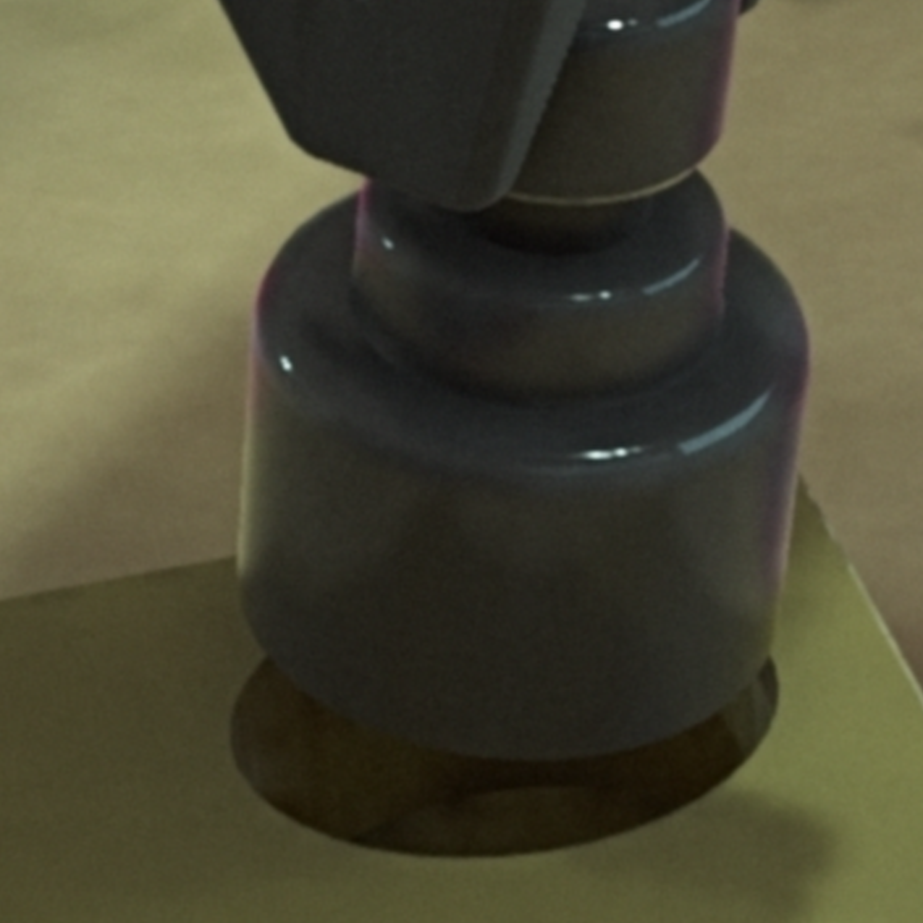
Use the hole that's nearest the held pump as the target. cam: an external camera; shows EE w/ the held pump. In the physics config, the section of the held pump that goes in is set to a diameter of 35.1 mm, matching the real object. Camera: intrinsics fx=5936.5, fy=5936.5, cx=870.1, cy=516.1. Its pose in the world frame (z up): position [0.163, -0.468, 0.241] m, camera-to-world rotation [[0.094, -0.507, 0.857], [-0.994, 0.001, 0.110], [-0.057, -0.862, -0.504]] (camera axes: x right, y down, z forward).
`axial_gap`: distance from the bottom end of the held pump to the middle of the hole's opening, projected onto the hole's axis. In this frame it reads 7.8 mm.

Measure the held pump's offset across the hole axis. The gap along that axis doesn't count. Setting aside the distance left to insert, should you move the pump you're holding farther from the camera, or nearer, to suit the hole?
Nearer

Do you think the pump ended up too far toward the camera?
No

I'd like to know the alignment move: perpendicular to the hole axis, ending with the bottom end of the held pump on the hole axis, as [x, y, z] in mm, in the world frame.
[-1.8, 0.8, 0.0]

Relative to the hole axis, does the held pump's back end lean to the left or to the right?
right

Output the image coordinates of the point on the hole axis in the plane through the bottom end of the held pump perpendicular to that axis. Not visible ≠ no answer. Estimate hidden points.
(493, 602)

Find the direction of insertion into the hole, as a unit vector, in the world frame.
[0.00, 0.00, -1.00]

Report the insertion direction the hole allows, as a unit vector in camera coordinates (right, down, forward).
[0.06, 0.86, 0.50]

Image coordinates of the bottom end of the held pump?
(509, 588)

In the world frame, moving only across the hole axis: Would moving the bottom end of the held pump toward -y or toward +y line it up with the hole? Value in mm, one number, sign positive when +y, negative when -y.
0.8

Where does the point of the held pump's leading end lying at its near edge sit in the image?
(522, 759)

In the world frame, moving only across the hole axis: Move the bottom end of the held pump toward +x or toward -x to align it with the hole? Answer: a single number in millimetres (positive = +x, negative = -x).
-1.8

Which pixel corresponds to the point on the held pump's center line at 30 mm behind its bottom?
(545, 204)

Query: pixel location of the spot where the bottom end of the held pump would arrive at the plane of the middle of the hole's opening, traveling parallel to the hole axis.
(520, 690)

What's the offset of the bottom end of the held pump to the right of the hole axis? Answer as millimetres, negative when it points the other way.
1.1

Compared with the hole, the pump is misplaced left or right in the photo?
Right

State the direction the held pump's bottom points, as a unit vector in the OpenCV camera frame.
[-0.11, 0.80, 0.59]

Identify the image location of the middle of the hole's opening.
(504, 705)

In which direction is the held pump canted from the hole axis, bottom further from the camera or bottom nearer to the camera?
further

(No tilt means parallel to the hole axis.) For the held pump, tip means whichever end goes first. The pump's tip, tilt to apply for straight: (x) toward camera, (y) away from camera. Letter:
x

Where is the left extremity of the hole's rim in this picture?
(228, 734)

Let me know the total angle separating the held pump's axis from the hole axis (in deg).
11.3 deg
